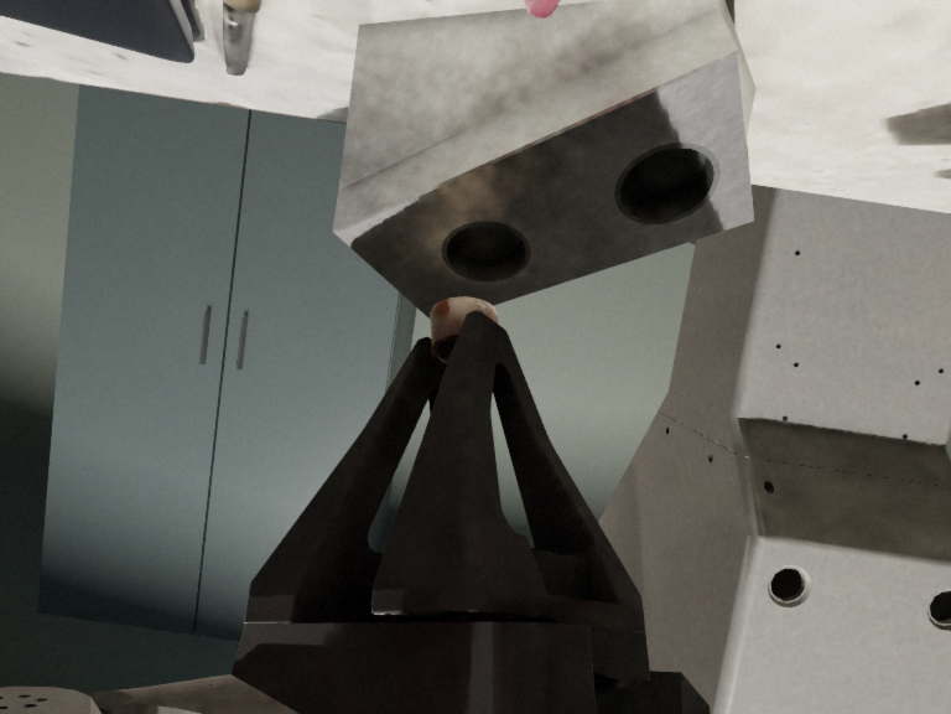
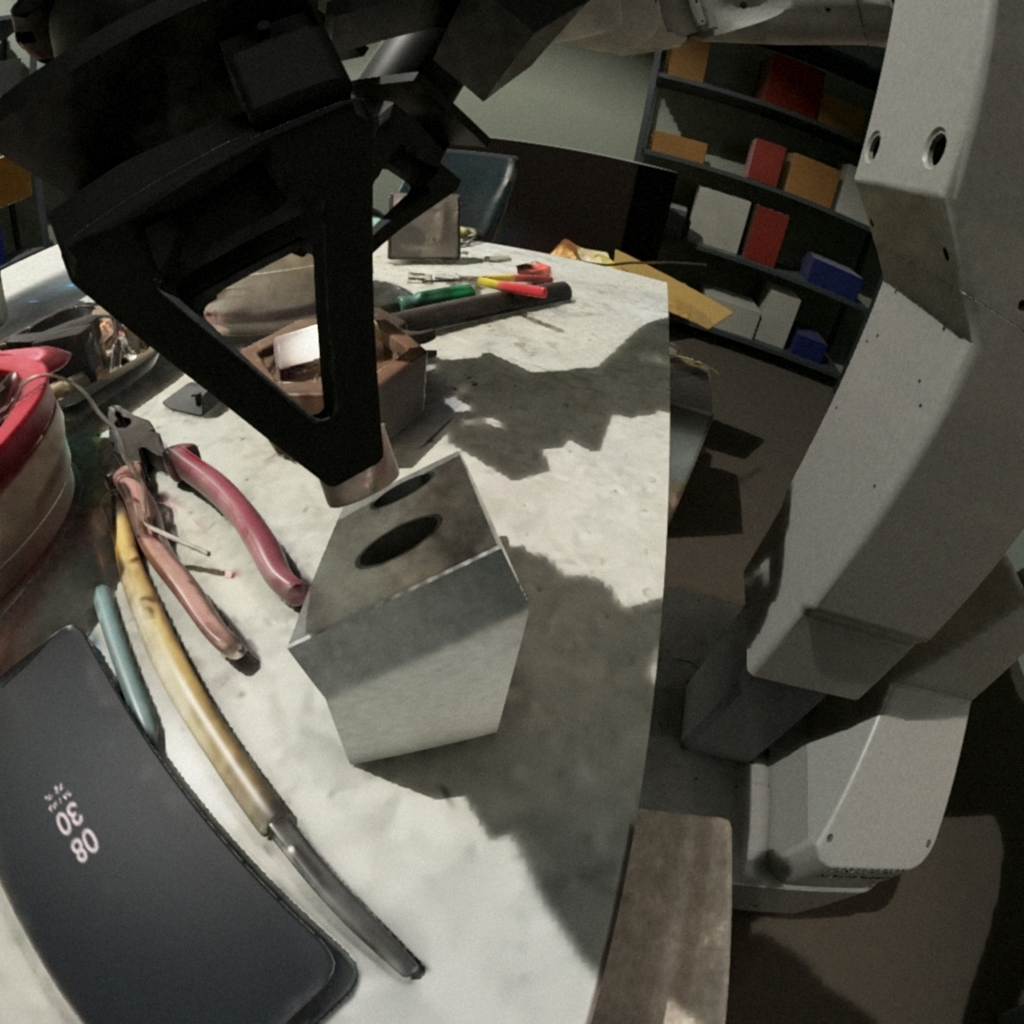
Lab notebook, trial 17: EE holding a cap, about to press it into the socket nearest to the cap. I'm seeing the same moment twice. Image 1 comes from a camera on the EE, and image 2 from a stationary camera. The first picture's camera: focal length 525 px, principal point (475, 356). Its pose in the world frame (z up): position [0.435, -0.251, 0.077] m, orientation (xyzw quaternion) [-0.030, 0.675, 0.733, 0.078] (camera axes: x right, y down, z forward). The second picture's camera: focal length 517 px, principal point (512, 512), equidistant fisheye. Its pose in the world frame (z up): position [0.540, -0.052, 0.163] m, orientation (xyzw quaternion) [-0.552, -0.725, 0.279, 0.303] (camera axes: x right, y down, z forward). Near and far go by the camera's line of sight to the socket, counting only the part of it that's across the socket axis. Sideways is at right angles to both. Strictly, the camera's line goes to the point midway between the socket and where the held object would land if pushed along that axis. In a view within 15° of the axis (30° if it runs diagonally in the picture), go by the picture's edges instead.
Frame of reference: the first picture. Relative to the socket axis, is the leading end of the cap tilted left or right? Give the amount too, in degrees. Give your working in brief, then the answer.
Leading end at (463, 314)
10 mm back along its center line: (464, 344)
If it were straight, that would be at (464, 343)
The difference has a component of 0.4 px right
At about 3.55 px/mm, that's 0.4 / 3.55 = 0.1 mm
Its rear end leans asin(0.1 / 10) = 1° that way, so its leading end points left
Answer: left, 1°

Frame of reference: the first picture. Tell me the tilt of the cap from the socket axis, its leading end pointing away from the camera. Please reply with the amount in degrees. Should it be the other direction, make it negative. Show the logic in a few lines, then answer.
If it were straight, the cap would be seen about 56° from end-on
It's seen about 60° from end-on
Its rear end leans 60 - 56 = 4° away from the camera, so its leading end points towards the camera
Answer: -4

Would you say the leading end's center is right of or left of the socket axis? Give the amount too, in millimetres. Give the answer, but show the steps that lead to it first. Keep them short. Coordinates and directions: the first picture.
Leading end at (463, 314), socket at (486, 253)
Gap along the axis ≈ 18.7 mm
Pushed straight in, it lands at (463, 263)
Its miss has a component of 23.6 px left
Scale that way ≈ 3.28 px/mm
Offset = 23.6 / 3.28 = 7.2 mm
Answer: left, 7.2 mm

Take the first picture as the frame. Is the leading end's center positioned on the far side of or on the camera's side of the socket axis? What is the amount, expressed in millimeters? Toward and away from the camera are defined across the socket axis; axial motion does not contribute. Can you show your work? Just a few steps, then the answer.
The first picture: leading end at (463, 314), socket at (486, 253)
The second picture: leading end at (364, 489), socket at (397, 540)
Let g be the gap along the axis, d the offset away from the first picture's camera, and s the offset to the right in the first picture
s ≈ -7.2 mm
In the first picture it looks 16.8 mm out along the axis: 0.76 g + 0.65 d + 0.02 s = 16.8
In the second picture it looks 15.3 mm out along the axis: 0.95 g - 0.19 d + 0.24 s = 15.3
Solving: g = 18.8 mm, d = 4.1 mm
Answer: far side, 4.1 mm
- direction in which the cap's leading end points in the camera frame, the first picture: [-0.04, -0.90, 0.43]
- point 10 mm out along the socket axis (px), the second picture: (381, 509)
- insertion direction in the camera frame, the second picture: [0.40, 0.85, 0.35]
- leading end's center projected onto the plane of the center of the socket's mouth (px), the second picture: (398, 550)
